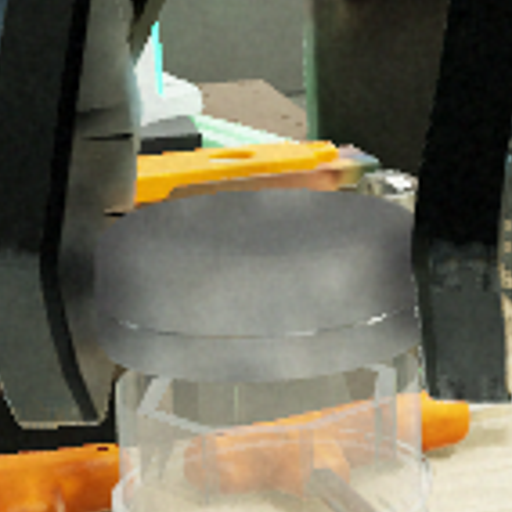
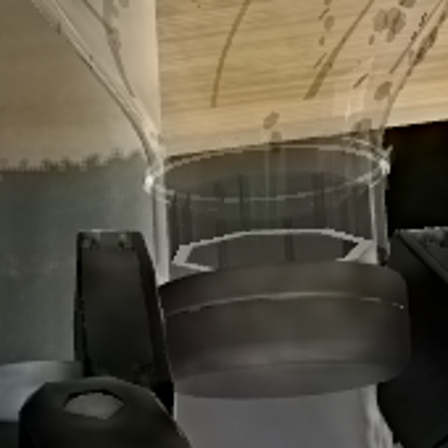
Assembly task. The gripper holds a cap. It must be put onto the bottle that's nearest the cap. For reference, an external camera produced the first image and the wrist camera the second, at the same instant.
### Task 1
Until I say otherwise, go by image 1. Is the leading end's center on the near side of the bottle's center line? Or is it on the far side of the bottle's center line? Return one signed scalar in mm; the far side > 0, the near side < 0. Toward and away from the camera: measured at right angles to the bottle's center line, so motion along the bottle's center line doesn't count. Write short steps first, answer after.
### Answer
Image 1: leading end at (267, 333), bottle at (270, 389)
Image 2: leading end at (273, 290), bottle at (269, 252)
Let g be the gap along the axis, d the offset away from image 1's camera, and s the offset to the right in image 1
s ≈ 0.0 mm
In image 1 it looks 4.6 mm out along the axis: 0.95 g + 0.32 d = 4.6
In image 2 it looks 3.8 mm out along the axis: 0.98 g - 0.22 d + 0.01 s = 3.8
Solving: g = 4.3 mm, d = 1.7 mm
Final answer: +1.7
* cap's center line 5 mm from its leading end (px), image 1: (265, 274)
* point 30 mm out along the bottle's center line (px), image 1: (252, 26)
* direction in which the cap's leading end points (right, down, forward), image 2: [-0.03, -0.97, 0.24]
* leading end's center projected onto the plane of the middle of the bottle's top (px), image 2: (270, 249)
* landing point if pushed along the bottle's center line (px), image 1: (269, 383)
